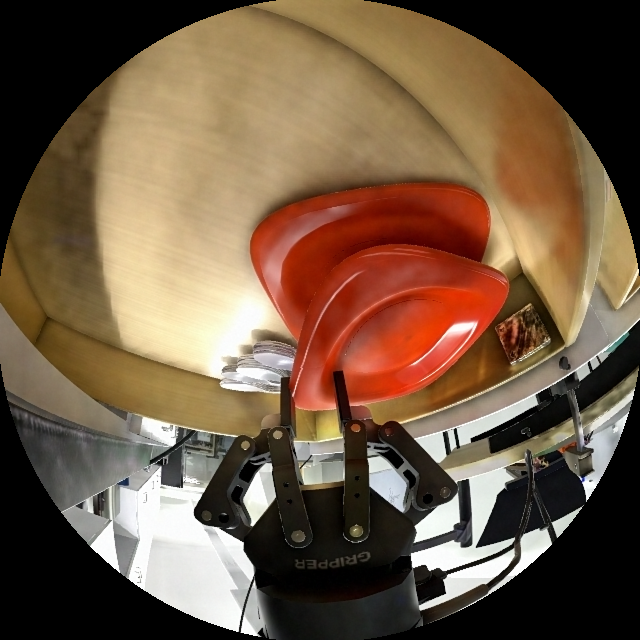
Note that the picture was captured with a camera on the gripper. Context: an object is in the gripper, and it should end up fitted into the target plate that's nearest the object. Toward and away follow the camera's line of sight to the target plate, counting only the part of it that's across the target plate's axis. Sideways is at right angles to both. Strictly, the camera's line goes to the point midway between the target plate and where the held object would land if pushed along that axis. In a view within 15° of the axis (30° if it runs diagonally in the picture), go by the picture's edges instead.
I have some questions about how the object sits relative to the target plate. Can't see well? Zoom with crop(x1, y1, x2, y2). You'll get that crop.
crop(220, 80, 570, 430)
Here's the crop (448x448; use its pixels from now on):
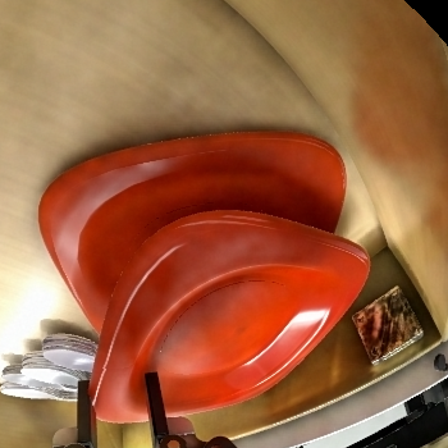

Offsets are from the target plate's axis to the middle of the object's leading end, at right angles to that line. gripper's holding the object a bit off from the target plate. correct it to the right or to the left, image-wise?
to the left

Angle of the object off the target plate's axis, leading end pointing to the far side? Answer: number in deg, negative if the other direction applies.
2

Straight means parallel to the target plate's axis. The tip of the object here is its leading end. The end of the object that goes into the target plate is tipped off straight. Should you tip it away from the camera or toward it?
toward

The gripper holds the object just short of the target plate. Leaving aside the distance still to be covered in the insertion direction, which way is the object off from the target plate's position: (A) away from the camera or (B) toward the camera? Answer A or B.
A

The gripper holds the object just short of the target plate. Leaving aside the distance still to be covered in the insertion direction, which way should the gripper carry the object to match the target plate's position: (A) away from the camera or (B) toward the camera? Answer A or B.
B

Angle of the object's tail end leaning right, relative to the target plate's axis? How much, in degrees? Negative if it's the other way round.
11
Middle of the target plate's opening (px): (208, 277)
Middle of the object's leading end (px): (228, 333)
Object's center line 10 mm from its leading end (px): (236, 347)
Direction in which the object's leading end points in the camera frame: [-0.22, -0.72, 0.66]
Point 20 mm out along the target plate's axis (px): (216, 306)
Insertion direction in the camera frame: [-0.05, -0.81, 0.58]
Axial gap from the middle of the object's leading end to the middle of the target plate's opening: 28 mm
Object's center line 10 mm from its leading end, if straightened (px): (232, 349)
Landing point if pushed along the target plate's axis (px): (217, 293)
